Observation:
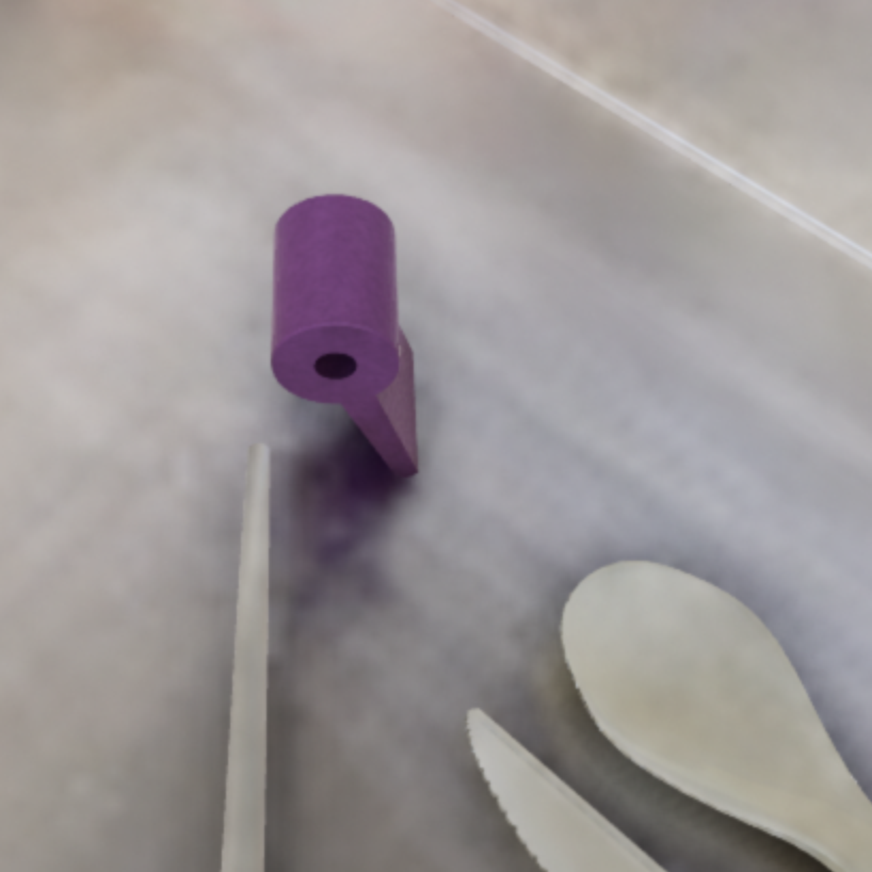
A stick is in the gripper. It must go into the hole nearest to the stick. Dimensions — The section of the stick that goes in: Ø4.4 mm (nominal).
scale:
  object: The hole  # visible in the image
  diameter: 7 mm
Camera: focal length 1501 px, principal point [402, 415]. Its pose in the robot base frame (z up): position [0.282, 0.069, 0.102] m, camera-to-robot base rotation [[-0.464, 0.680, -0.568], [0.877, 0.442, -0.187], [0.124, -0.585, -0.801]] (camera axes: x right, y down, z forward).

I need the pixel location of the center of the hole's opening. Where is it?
[335, 366]
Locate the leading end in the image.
[258, 447]
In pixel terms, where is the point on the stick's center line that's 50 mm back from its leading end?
[248, 720]
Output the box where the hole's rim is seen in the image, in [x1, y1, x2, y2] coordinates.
[314, 352, 356, 379]
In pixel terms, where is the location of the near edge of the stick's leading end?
[258, 440]
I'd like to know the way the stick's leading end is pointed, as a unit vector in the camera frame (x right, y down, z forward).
[-0.03, -0.75, 0.66]
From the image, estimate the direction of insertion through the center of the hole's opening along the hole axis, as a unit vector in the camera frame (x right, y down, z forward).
[-0.03, -0.81, 0.59]
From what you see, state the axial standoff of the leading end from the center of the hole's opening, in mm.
12.5 mm
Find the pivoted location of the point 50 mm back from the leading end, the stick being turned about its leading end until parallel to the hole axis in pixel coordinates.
[249, 735]
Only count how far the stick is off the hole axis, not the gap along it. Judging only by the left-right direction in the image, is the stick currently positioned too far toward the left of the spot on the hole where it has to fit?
Yes
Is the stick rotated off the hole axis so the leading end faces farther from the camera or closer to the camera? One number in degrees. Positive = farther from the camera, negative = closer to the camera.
5.2
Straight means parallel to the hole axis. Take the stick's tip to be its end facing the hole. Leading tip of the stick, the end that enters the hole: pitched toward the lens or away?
Away
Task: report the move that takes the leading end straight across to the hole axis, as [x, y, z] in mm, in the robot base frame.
[-5.9, 10.4, 6.4]
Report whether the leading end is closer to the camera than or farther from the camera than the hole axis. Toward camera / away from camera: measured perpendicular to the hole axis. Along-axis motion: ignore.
farther
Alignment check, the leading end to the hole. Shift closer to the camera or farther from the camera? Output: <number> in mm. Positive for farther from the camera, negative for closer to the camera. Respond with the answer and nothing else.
-5.7
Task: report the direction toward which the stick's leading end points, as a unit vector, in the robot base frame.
[-0.87, -0.49, -0.09]
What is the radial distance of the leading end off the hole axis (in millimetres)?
13.6 mm
